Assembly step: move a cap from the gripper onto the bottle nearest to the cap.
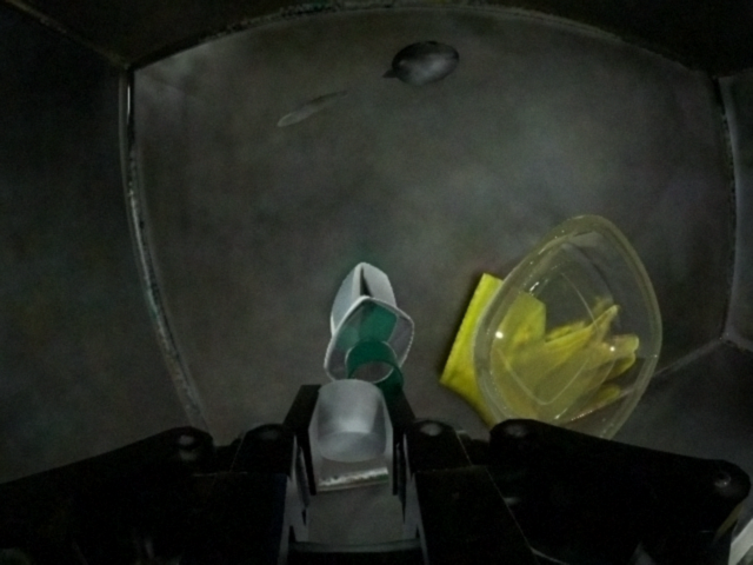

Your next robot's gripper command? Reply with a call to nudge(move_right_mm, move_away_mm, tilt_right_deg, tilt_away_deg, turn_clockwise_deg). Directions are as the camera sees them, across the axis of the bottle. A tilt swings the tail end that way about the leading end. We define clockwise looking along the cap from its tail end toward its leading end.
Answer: nudge(9.5, -1.1, 1, -23, 0)
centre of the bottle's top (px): [375, 384]
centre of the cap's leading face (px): [349, 399]
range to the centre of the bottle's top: 11.6 cm
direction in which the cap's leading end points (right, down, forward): [-0.09, -0.58, 0.81]
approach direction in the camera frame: [-0.10, -0.21, 0.97]
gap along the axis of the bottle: 0.006 m
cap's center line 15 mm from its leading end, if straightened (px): [350, 426]
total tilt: 23 degrees
